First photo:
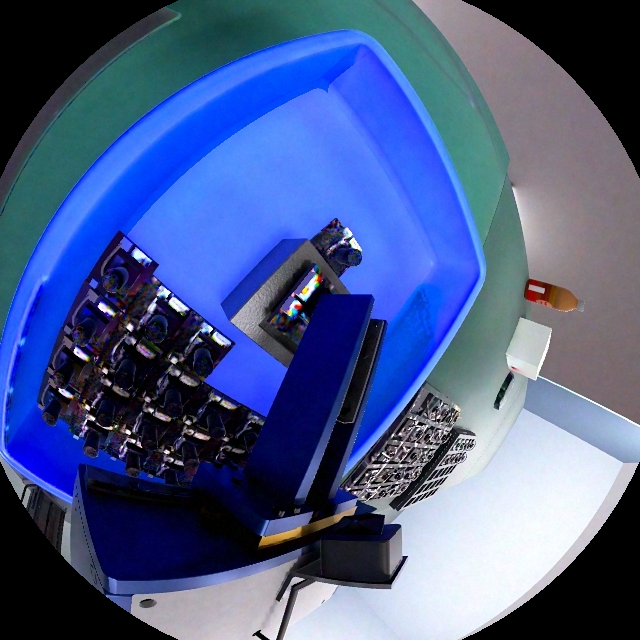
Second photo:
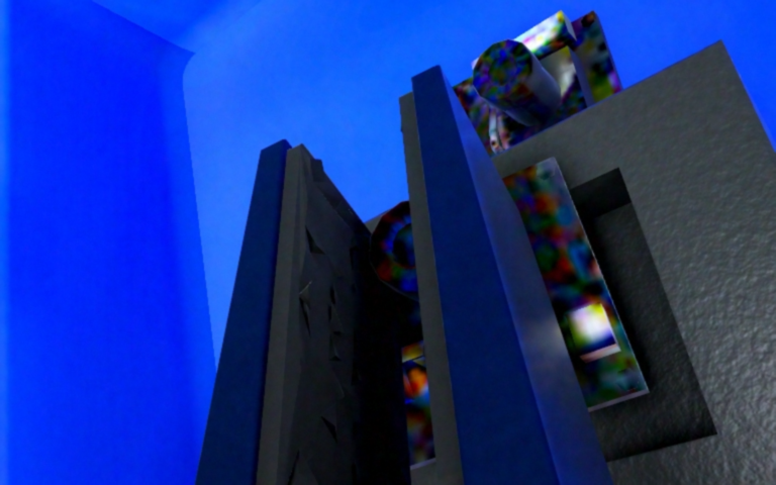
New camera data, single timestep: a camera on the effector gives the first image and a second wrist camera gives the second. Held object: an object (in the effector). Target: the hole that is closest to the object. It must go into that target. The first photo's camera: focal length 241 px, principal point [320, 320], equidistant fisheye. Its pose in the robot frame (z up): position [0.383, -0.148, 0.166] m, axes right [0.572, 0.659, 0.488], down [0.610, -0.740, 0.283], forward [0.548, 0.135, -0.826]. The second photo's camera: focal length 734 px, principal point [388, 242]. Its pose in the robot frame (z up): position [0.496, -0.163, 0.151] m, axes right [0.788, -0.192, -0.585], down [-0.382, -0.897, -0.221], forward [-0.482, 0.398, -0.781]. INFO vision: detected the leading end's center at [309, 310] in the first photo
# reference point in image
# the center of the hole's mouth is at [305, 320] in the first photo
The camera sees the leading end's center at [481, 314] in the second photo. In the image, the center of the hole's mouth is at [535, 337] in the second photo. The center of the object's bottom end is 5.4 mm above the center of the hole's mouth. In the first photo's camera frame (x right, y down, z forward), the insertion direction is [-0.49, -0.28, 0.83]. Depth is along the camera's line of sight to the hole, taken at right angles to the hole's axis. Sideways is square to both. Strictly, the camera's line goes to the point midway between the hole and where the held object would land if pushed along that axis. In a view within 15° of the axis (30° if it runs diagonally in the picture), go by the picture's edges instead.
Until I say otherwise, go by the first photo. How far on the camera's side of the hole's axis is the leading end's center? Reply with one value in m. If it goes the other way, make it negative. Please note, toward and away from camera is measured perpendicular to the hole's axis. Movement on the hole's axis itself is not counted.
0.0040
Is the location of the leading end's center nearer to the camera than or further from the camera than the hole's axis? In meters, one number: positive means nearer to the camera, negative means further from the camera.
0.0040
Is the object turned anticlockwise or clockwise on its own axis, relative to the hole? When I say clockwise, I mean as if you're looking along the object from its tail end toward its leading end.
anticlockwise
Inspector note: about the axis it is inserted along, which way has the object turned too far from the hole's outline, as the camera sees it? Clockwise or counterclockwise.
counterclockwise
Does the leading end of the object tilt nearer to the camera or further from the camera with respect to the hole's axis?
nearer
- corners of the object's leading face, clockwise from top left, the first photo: [312, 262], [344, 302], [307, 351], [266, 320]
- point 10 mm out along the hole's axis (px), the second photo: [505, 328]
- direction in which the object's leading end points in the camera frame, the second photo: [0.42, 0.34, 0.84]
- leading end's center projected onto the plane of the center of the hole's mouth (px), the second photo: [497, 319]
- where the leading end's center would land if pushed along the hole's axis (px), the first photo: [305, 308]
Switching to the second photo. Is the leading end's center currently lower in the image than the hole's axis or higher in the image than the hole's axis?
higher
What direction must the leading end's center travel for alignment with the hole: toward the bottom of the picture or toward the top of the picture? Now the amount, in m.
down, 0.0011 m
